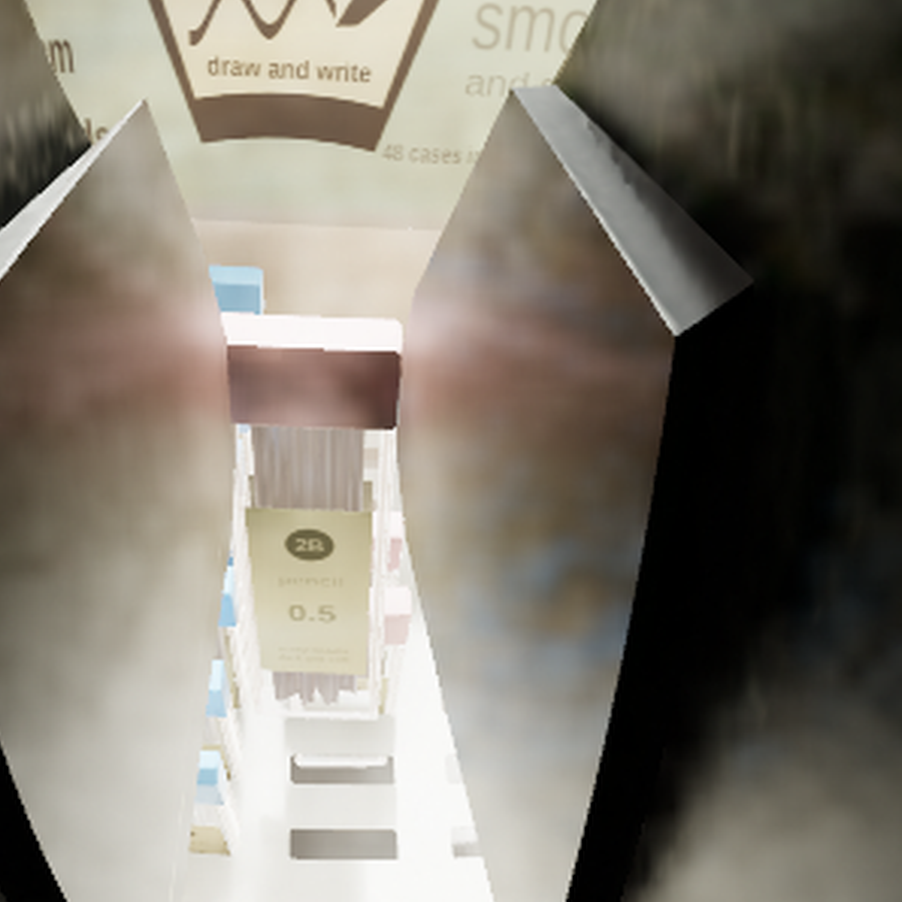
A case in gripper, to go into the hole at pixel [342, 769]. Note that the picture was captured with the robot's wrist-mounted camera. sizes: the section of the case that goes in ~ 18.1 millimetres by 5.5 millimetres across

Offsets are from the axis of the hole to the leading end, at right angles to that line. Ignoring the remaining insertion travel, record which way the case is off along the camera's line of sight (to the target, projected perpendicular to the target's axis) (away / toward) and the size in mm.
Away, 3 mm

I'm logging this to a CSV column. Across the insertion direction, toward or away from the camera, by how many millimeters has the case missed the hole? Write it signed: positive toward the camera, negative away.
-3

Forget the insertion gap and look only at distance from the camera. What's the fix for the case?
Move it toward the camera.

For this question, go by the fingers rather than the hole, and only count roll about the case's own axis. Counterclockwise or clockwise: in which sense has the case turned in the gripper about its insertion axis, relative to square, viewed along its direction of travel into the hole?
Clockwise

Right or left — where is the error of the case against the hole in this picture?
Left

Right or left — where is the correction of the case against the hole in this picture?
Right

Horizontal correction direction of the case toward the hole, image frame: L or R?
R

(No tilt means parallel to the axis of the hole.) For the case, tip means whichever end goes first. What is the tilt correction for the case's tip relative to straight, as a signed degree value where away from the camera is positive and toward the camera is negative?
+7°

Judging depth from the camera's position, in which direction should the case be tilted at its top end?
Toward the camera's position
